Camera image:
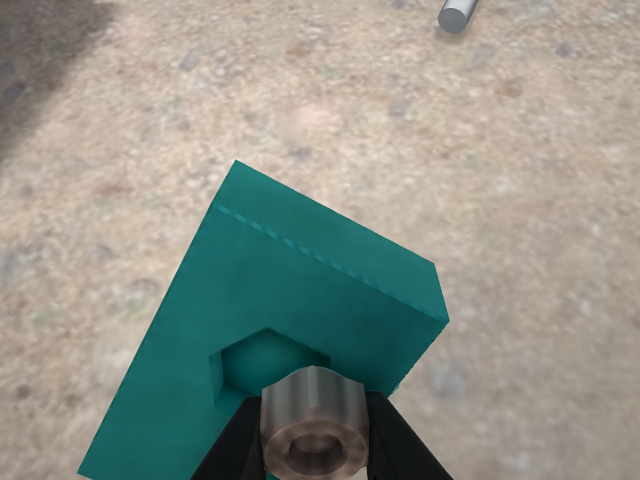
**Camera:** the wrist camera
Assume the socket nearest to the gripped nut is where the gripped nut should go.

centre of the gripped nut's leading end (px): (313, 390)
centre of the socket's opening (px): (270, 384)
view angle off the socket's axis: 42 degrees
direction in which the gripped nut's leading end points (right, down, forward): [-0.04, -0.52, 0.86]
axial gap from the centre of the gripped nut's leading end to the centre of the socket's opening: 0.8 mm
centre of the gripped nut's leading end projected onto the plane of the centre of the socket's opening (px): (313, 387)
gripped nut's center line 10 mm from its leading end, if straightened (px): (309, 427)
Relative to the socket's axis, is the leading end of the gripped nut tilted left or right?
left
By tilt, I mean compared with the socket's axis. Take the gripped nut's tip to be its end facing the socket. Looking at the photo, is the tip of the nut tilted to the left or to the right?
To the left.
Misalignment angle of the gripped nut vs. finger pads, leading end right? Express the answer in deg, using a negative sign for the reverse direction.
0
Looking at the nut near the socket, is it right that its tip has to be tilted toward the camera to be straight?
No
